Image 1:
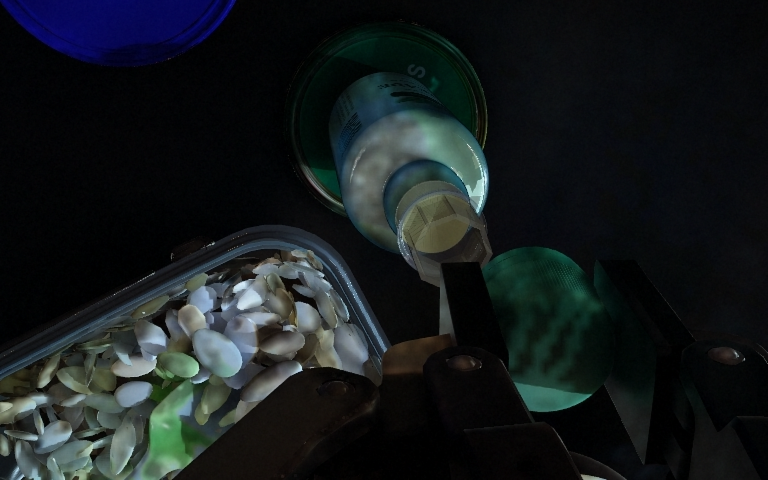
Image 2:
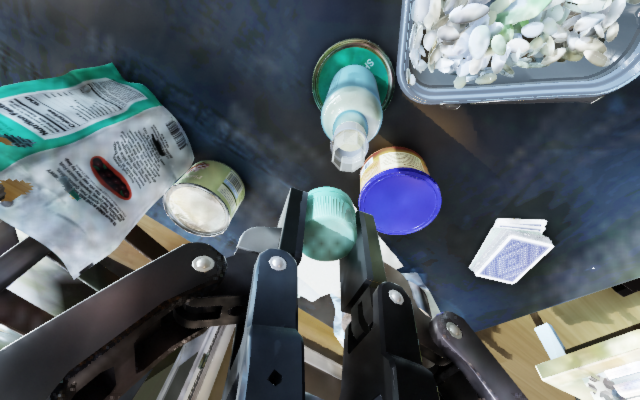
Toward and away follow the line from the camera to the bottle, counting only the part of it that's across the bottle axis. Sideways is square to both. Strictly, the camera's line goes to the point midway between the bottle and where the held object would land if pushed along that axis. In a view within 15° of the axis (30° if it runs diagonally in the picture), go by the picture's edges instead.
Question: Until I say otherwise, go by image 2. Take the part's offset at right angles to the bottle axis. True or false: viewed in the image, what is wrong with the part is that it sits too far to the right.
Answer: False
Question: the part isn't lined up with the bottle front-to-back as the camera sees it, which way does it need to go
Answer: forward, toward the camera
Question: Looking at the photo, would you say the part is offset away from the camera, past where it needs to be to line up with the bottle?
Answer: Yes
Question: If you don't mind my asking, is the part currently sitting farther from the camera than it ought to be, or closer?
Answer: farther
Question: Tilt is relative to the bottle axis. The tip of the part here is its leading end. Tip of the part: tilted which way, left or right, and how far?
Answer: 5° to the left
